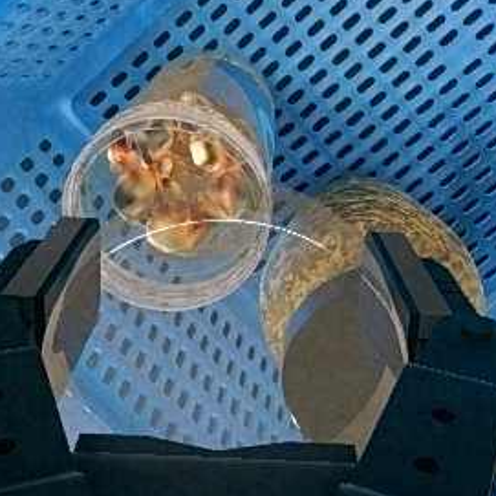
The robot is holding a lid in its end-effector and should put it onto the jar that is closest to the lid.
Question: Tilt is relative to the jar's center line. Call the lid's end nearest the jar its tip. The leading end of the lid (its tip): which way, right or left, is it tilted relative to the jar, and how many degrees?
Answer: Left, 3°
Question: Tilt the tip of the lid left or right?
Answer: Right
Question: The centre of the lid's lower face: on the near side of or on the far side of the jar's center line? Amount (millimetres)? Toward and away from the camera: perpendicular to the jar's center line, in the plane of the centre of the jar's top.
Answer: near side, 14.6 mm
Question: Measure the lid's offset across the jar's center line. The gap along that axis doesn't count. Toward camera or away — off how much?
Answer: 14.6 mm toward the camera.
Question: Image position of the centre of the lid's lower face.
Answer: [227, 333]
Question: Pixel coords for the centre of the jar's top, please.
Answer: [165, 217]
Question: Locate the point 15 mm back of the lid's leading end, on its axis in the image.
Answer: [224, 385]
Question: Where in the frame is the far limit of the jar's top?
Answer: [139, 308]
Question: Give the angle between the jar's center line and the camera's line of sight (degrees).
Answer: 23 deg
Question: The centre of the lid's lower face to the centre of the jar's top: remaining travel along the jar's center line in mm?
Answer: 76.3 mm
